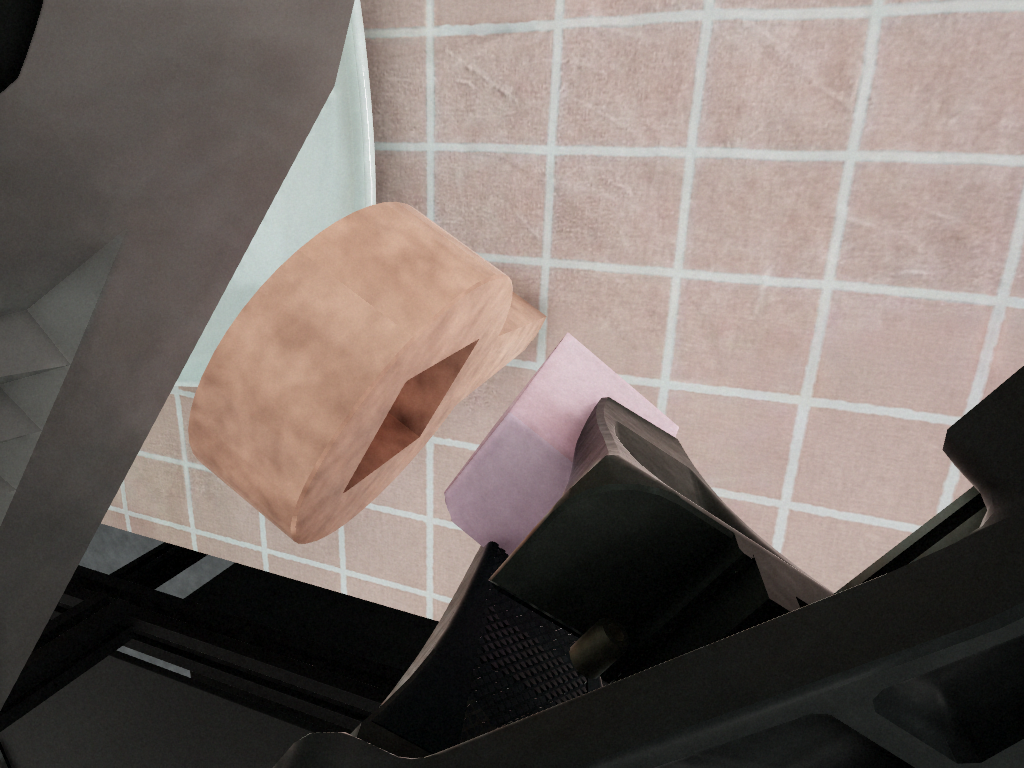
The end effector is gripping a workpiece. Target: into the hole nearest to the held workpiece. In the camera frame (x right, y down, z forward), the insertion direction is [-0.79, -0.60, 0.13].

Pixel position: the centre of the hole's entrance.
[414, 412]
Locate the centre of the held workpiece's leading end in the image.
[501, 417]
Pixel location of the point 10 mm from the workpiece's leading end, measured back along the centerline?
[537, 444]
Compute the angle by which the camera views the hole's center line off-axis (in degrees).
77
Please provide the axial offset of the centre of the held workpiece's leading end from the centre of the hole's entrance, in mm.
20.2
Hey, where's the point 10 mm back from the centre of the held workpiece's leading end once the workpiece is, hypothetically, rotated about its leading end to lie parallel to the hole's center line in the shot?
[537, 444]
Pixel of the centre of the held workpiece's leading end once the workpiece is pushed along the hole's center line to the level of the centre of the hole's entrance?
[431, 363]
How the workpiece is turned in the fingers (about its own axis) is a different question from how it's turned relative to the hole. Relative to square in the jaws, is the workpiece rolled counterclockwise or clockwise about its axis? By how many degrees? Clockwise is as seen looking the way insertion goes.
11° counterclockwise
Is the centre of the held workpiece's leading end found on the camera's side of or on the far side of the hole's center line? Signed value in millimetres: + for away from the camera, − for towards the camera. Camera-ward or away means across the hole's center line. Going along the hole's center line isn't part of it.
-16.6
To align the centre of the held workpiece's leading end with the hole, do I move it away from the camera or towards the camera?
away
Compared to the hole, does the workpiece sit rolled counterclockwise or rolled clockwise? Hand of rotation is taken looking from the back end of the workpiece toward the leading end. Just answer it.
counterclockwise
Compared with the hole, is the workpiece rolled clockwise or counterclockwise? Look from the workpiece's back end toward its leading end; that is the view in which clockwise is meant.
counterclockwise
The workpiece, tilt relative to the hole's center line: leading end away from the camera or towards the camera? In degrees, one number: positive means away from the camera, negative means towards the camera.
-7
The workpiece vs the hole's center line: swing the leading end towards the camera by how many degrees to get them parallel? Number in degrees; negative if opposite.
-7
